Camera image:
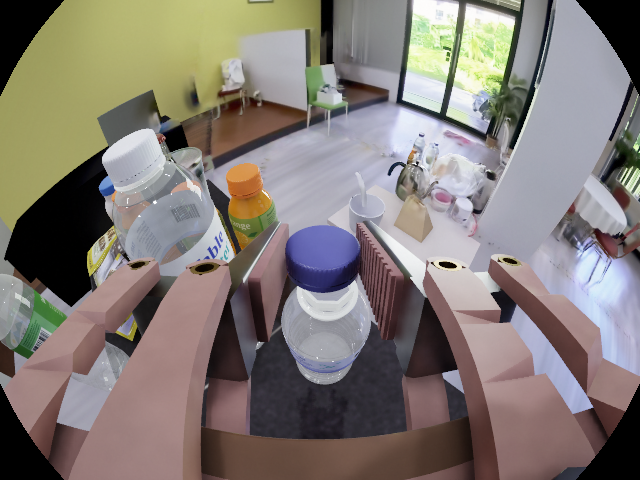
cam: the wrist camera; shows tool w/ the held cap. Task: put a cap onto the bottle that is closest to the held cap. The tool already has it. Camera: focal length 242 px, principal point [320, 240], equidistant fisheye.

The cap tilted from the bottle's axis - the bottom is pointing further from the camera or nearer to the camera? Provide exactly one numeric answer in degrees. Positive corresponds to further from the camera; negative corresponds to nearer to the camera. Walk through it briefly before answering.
If it were straight, the cap would be seen about 34° from end-on
It's seen about 48° from end-on
Its upper end leans 48 - 34 = 14° further from the camera, so its bottom points nearer to the camera
Final answer: -14

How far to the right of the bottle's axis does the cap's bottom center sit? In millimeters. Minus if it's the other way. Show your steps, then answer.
Bottom at [322, 266], bottle at [328, 280]
Gap along the axis ≈ 11.7 mm
Pushed straight on, it lands at [322, 280]
Its miss has a component of 5.3 px to the left
Scale that way ≈ 2.13 px/mm
Offset = 5.3 / 2.13 = 2.5 mm
Final answer: -2.5

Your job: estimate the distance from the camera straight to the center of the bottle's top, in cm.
11.4 cm

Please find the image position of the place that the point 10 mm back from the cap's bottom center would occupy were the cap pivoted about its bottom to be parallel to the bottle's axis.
[322, 251]
